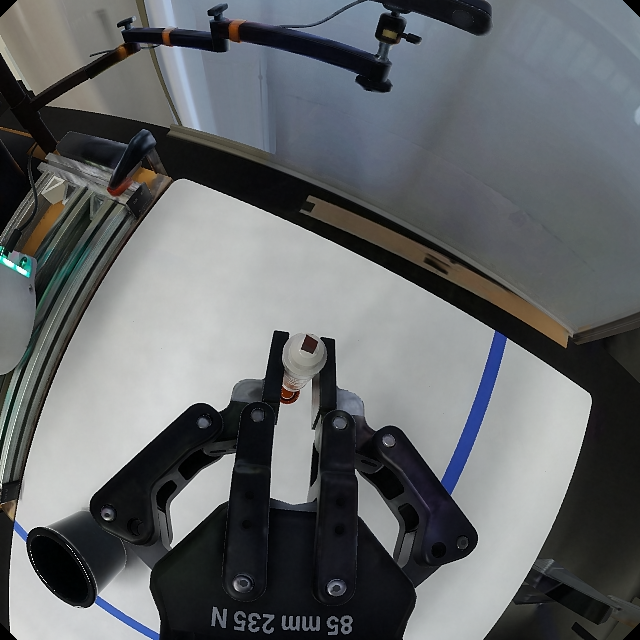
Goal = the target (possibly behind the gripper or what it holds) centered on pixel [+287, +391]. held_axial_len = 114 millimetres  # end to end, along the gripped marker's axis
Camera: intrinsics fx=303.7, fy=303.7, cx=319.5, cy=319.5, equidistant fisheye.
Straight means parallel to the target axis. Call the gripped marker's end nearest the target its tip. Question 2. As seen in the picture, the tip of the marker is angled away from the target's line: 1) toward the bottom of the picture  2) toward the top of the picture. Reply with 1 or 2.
1
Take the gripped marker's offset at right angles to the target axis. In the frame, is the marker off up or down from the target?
up
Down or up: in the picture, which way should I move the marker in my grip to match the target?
down
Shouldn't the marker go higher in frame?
No
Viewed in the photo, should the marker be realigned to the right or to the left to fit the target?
Left
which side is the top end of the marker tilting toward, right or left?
right
